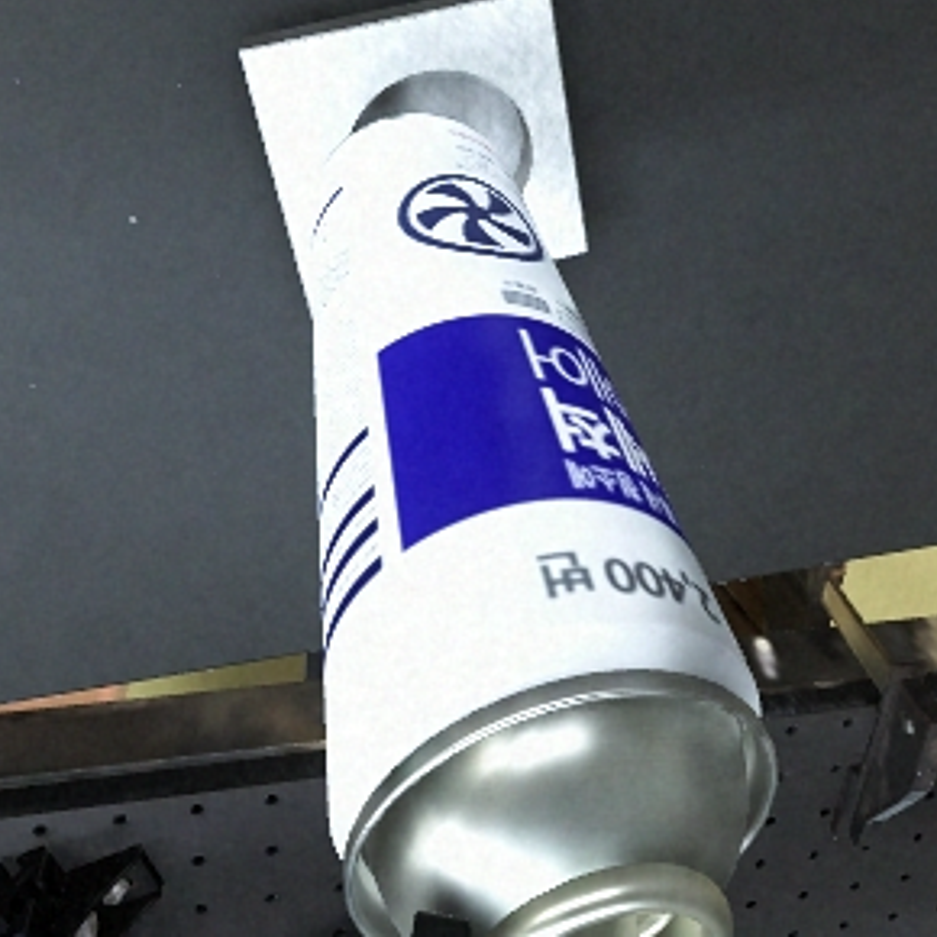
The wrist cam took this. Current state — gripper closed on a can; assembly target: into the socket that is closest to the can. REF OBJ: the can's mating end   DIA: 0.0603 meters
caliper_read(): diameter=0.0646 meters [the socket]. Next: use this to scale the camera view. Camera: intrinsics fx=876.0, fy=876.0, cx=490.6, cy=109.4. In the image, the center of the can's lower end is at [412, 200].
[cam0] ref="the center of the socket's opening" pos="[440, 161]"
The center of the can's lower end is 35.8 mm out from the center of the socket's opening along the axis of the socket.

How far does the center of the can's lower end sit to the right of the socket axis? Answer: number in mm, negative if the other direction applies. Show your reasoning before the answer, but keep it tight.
Leading end at [412, 200], socket at [440, 161]
Gap along the axis ≈ 35.8 mm
Pushed straight in, it lands at [400, 158]
Its miss has a component of 36.6 px to the left
Scale that way ≈ 2.96 px/mm
Offset = 36.6 / 2.96 = 12.4 mm
So: -12.4
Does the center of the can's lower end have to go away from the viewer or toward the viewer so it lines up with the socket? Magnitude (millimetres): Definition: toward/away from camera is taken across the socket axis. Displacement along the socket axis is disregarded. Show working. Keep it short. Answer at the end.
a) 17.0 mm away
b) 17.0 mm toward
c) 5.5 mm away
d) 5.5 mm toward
Leading end at [412, 200], socket at [440, 161]
Gap along the axis ≈ 35.8 mm
Pushed straight in, it lands at [400, 158]
Its miss has a component of 15.2 px toward the viewer
Scale that way ≈ 2.74 px/mm
Offset = 15.2 / 2.74 = 5.5 mm
So: c
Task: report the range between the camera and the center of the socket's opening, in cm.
30.0 cm
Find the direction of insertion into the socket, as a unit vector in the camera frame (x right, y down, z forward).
[-0.19, -0.30, 0.94]
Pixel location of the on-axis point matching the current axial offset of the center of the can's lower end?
[456, 203]
